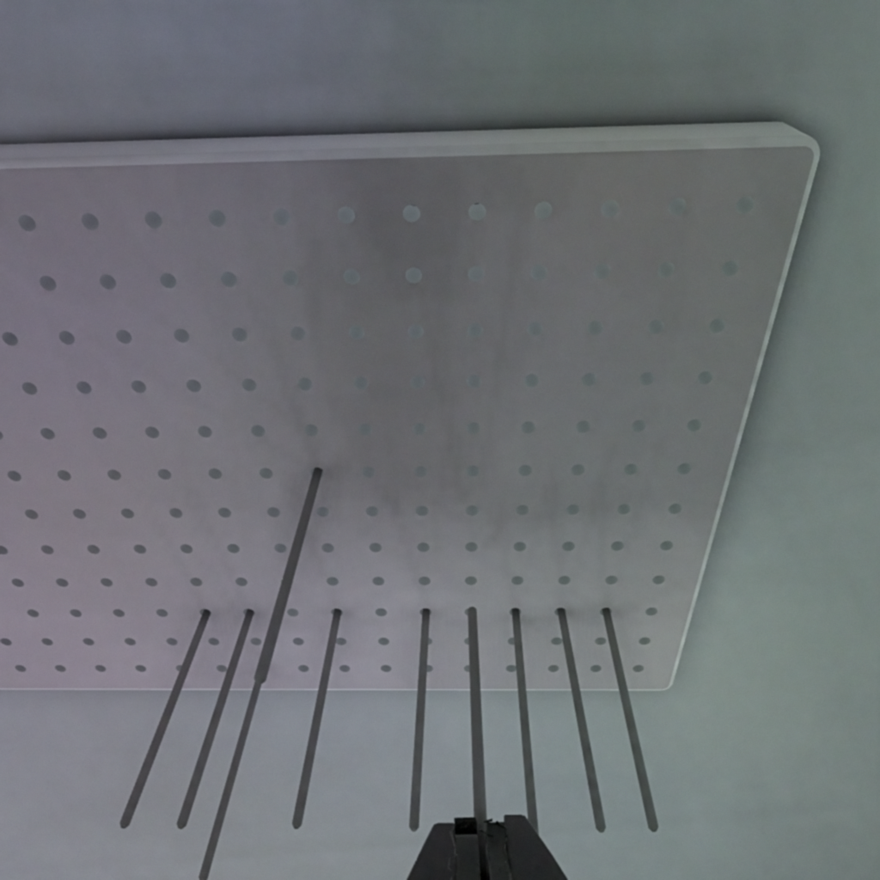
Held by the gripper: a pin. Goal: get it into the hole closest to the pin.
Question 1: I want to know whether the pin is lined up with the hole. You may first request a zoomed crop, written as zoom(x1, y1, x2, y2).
zoom(310, 500, 640, 830)
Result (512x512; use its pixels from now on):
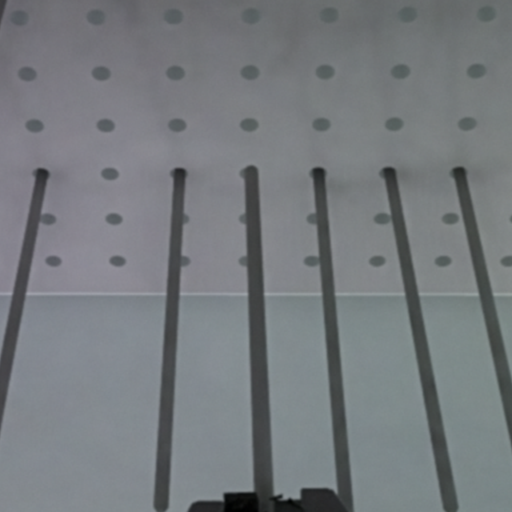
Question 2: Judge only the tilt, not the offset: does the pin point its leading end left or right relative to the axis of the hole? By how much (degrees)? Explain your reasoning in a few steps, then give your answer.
Leading end at [251, 168]
30 mm back along its center line: [258, 362]
If it were straight, that would be at [254, 402]
The difference has a component of 4.5 px right
At about 10.37 px/mm, that's 4.5 / 10.37 = 0.4 mm
Its back end leans asin(0.4 / 30) = 1° that way, so its leading end points left
Answer: Left, 1 degree
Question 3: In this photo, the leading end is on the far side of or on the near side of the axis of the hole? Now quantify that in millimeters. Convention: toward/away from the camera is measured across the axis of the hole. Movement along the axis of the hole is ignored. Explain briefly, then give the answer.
Leading end at [251, 168], hole at [250, 72]
Gap along the axis ≈ 16.2 mm
Pushed straight in, it lands at [249, 74]
Its miss has a component of 2.1 px to the far side
Scale that way ≈ 5.56 px/mm
Offset = 2.1 / 5.56 = 0.4 mm
Answer: Far side, 0.4 mm
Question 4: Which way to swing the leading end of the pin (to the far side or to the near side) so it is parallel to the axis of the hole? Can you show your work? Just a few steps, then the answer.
Leading end at [251, 168]
30 mm back along its center line: [258, 362]
If it were straight, that would be at [254, 402]
The difference has a component of 34.3 px to the near side
At about 5.97 px/mm, that's 34.3 / 5.97 = 5.7 mm
Its back end leans asin(5.7 / 30) = 11° that way, so its leading end points to the far side
Answer: Near side
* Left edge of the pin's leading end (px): [244, 168]
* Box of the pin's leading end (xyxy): [244, 162, 258, 173]
